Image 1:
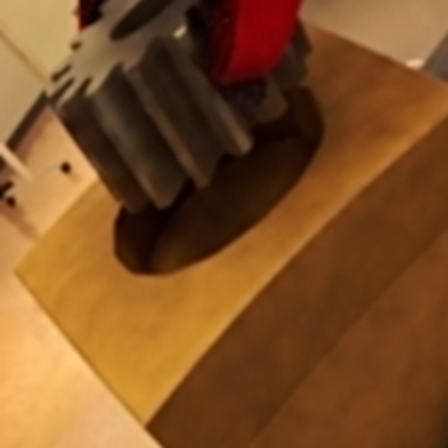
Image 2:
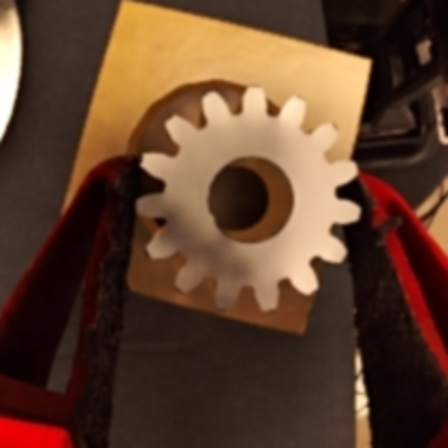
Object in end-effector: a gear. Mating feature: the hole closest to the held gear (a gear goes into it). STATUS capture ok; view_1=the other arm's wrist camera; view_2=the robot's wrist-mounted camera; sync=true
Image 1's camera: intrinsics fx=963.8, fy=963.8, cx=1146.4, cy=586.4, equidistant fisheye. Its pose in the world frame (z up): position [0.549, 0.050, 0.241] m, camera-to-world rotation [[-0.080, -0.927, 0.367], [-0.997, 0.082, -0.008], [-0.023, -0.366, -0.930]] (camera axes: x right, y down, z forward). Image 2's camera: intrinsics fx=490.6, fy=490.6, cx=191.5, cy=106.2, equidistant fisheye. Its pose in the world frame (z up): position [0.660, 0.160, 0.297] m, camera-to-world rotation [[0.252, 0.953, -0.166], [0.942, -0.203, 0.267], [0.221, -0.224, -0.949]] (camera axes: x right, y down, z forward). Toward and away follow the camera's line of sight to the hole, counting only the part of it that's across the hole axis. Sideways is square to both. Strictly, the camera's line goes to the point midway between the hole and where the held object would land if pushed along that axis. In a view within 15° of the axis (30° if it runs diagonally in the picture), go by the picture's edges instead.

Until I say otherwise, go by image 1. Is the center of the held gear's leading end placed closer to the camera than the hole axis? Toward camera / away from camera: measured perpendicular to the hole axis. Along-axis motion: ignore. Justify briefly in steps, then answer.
Leading end at (210, 117), hole at (215, 171)
Gap along the axis ≈ 5.4 mm
Pushed straight in, it lands at (221, 139)
Its miss has a component of 22.3 px farther from the camera
Scale that way ≈ 2.72 px/mm
Offset = 22.3 / 2.72 = 8.2 mm
Answer: No
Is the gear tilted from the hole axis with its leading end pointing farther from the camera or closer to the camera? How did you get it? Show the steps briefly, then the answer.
Leading end at (210, 117)
10 mm back along its center line: (186, 74)
If it were straight, that would be at (190, 72)
The difference has a component of 1.4 px farther from the camera
At about 2.37 px/mm, that's 1.4 / 2.37 = 0.6 mm
Its rear end leans asin(0.6 / 10) = 3° that way, so its leading end points closer to the camera
Answer: Closer
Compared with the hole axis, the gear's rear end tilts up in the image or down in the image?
Down
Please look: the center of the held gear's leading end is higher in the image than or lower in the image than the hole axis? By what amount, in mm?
Higher, 3.5 mm
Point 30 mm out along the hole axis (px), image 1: (150, 33)
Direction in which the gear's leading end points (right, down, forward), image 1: [-0.19, 0.38, 0.91]
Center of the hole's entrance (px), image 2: (213, 168)
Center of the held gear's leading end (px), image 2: (236, 198)
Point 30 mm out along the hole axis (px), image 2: (208, 167)
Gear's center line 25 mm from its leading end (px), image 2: (251, 200)
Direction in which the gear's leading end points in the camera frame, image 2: [-0.02, 0.18, 0.98]
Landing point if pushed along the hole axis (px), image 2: (236, 197)
